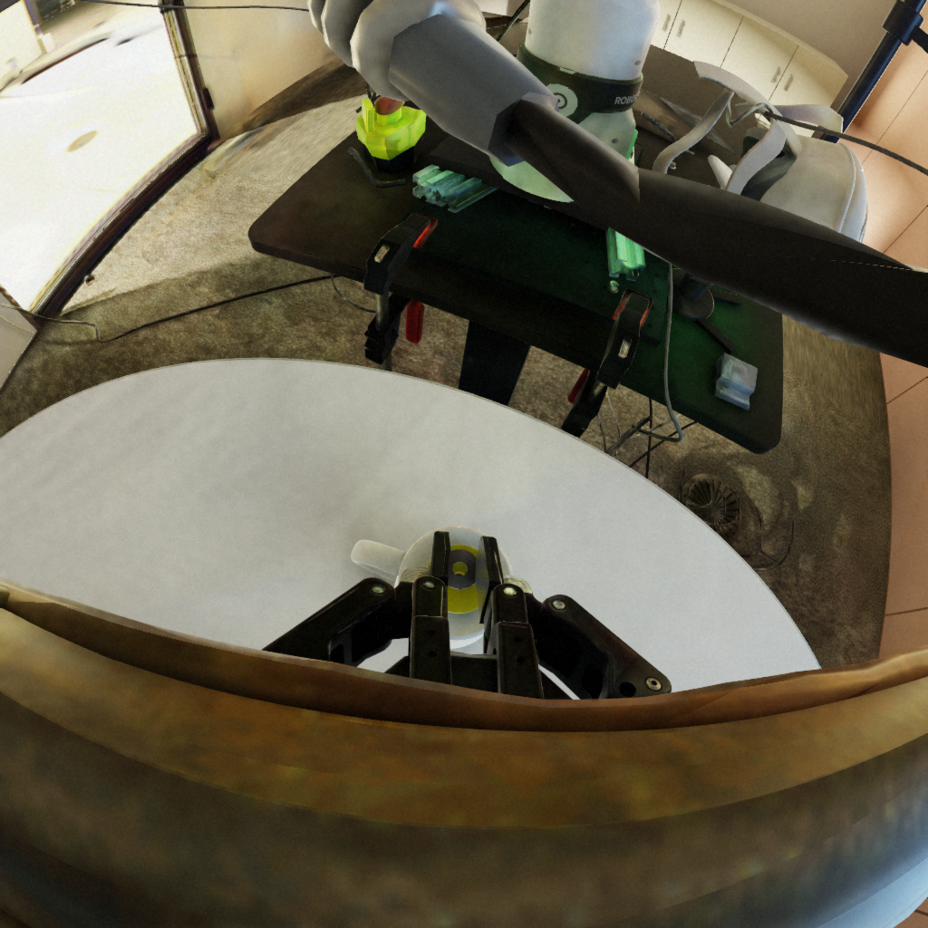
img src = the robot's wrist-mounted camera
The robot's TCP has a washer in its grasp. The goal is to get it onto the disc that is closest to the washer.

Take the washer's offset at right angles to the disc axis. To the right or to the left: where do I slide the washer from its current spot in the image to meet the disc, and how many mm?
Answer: To the right, 2 mm

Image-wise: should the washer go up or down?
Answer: Down

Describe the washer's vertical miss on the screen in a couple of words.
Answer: Too far up

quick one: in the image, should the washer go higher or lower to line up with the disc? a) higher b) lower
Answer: b
